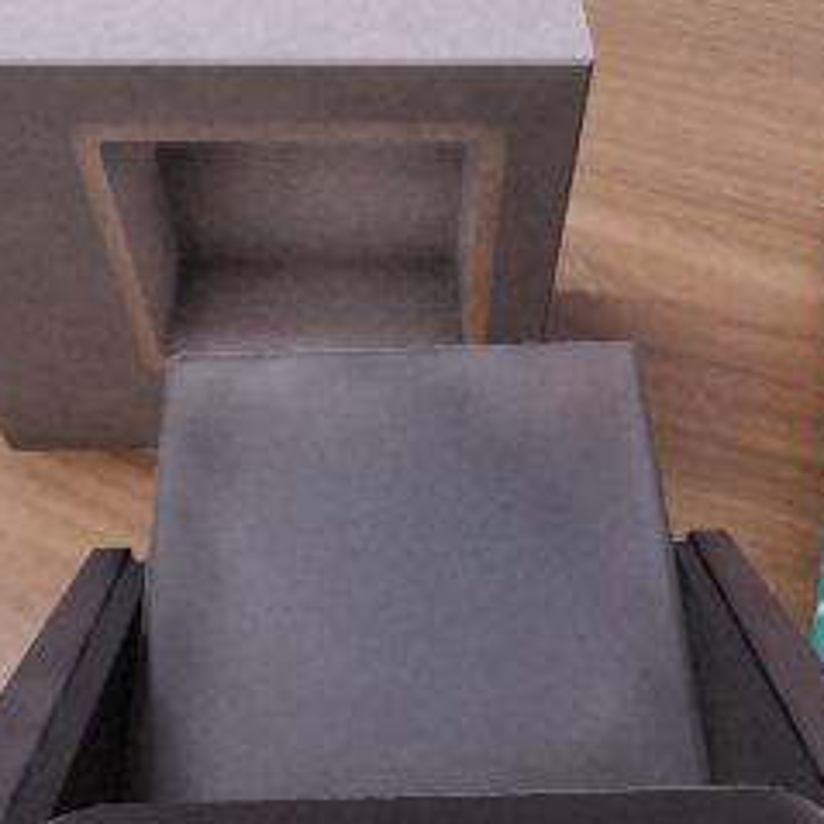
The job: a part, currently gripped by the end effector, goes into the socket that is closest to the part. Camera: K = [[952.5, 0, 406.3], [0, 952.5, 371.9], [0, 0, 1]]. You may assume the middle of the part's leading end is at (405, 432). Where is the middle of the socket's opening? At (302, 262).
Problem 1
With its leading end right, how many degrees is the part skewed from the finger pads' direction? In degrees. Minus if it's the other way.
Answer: 0

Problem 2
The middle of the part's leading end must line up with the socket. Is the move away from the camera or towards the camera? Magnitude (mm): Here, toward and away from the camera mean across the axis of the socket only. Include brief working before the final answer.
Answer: Leading end at (405, 432), socket at (302, 262)
Gap along the axis ≈ 38.7 mm
Pushed straight in, it lands at (402, 238)
Its miss has a component of 27.9 px towards the camera
Scale that way ≈ 4.41 px/mm
Offset = 27.9 / 4.41 = 6.3 mm
Final answer: 6.3 mm away

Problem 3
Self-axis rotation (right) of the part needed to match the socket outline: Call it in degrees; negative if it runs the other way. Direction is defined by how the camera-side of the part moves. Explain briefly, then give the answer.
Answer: Across its leading end, its midline runs from (205, 438) to (604, 426)
Matched to the socket, that would run from (204, 436) to (604, 427)
So it's rolled about 1° left
Final answer: 1

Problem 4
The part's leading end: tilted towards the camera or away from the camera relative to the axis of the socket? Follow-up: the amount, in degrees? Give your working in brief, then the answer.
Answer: If it were straight, the part would be seen about 55° from end-on
It's seen about 65° from end-on
Its back end leans 65 - 55 = 10° away from the camera, so its leading end points towards the camera
Final answer: 10° towards

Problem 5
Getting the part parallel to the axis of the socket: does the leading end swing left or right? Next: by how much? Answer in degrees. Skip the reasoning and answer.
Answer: 2° right

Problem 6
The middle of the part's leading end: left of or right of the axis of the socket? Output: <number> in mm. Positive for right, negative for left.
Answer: 16.2

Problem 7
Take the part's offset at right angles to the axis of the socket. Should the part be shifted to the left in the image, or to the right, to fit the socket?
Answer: It should be shifted to the left.
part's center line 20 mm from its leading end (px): (410, 574)
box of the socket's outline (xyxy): [96, 140, 482, 358]
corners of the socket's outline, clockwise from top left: (96, 141), (482, 140), (464, 356), (161, 358)
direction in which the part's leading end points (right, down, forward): [-0.03, -0.87, 0.49]
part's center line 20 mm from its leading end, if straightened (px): (407, 563)
